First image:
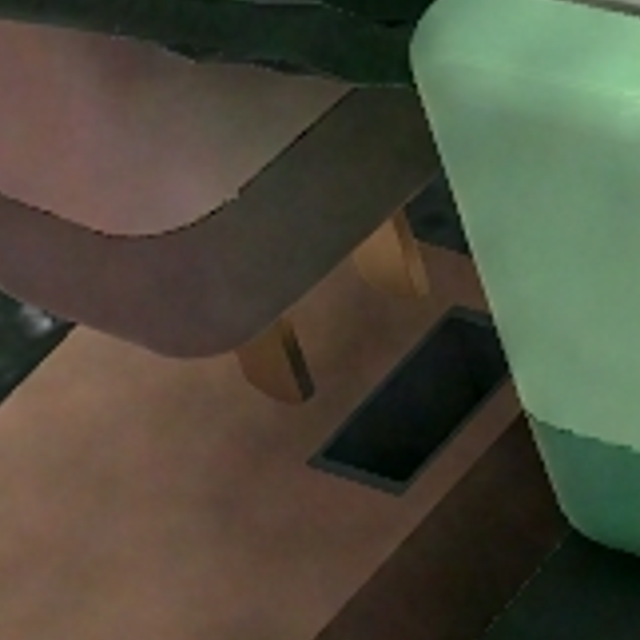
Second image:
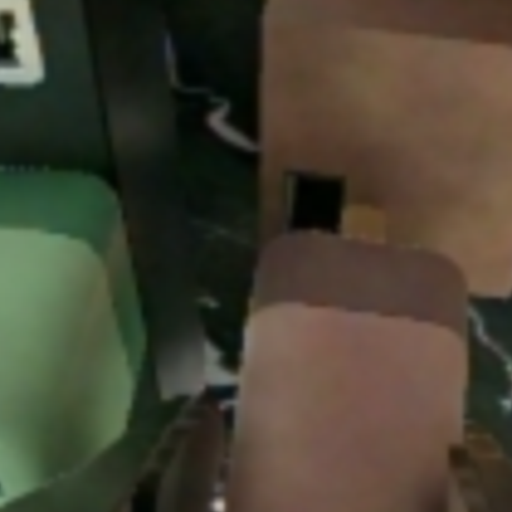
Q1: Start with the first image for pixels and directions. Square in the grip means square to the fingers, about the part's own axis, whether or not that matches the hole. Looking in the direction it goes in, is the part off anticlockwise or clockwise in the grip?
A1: clockwise
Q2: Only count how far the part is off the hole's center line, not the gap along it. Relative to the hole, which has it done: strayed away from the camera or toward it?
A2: away
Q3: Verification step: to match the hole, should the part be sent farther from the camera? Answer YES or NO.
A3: NO
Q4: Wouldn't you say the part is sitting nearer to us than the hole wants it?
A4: No
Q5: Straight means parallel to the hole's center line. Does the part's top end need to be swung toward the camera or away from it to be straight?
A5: The top end needs to be swung toward the camera.
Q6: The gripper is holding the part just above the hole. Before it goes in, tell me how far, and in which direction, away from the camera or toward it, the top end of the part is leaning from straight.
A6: 2 degrees, away from the camera
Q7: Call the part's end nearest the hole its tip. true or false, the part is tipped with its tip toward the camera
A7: true
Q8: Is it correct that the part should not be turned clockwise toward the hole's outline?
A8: Yes
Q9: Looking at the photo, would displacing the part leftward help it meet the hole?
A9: No
